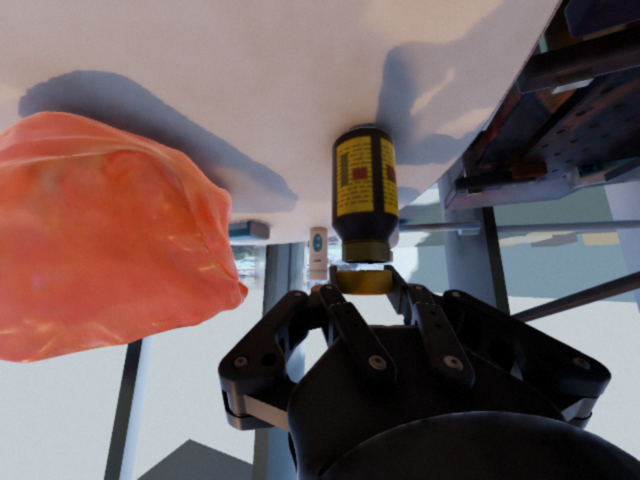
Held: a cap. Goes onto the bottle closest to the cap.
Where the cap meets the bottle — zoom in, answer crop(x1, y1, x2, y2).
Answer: crop(320, 230, 420, 330)
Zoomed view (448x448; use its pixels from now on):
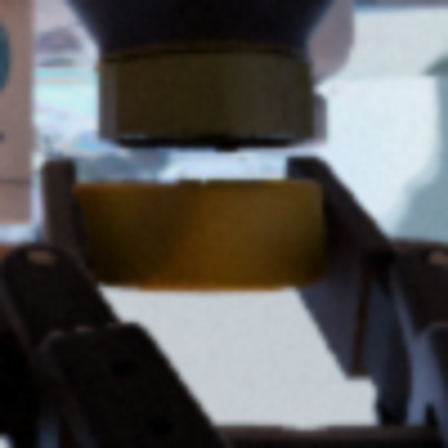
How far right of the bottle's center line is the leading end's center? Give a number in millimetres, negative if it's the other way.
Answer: -2.4
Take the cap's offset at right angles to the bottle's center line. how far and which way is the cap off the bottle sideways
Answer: 2.4 mm left
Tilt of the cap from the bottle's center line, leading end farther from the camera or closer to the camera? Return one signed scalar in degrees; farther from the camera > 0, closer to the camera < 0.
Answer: -3
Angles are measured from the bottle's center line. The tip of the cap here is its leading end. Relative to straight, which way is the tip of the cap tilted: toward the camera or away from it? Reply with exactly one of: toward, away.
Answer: toward
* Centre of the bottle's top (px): [204, 144]
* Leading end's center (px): [191, 179]
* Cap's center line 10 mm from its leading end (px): [192, 239]
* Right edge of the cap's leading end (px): [320, 179]
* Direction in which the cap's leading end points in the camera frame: [0.00, -0.99, 0.14]
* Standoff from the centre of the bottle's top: 6.0 mm
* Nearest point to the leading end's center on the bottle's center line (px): [205, 179]
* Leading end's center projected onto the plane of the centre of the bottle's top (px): [190, 144]
